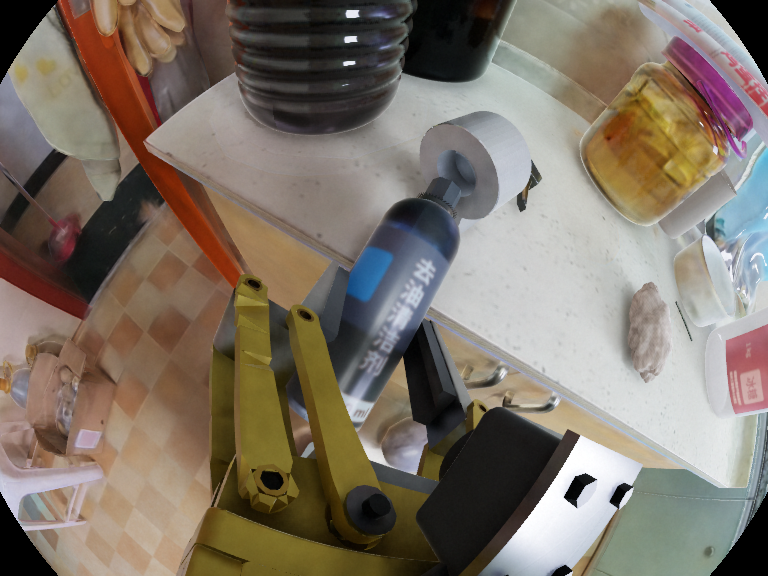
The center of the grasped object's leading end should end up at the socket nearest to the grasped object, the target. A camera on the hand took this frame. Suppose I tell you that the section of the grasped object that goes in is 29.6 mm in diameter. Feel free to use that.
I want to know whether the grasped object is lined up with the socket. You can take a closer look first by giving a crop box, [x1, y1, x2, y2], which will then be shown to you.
[280, 80, 510, 310]
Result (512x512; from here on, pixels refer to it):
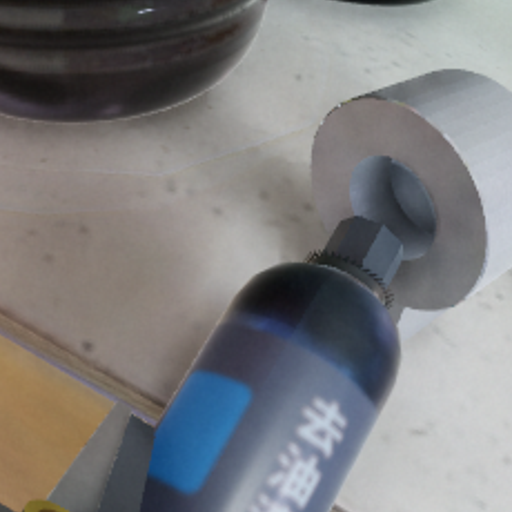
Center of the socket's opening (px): (391, 208)
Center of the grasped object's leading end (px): (371, 239)
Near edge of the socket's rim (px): (426, 189)
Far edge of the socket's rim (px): (360, 225)
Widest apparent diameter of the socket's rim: 113 px
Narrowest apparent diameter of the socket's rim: 75 px
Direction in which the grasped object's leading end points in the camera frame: [0.49, -0.86, 0.14]
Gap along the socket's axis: 6 mm
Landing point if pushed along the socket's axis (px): (384, 232)
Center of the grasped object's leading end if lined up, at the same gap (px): (377, 215)
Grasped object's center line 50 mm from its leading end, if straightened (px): (238, 317)
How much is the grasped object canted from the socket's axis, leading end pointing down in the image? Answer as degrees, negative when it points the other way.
-26.2
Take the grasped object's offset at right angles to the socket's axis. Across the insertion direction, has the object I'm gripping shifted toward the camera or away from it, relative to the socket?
It has shifted away from the camera.
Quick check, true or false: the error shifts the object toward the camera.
False
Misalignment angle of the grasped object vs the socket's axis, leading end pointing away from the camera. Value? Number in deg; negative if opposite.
-4.8
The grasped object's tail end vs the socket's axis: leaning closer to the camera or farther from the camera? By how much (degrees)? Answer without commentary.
Farther, 4.8°
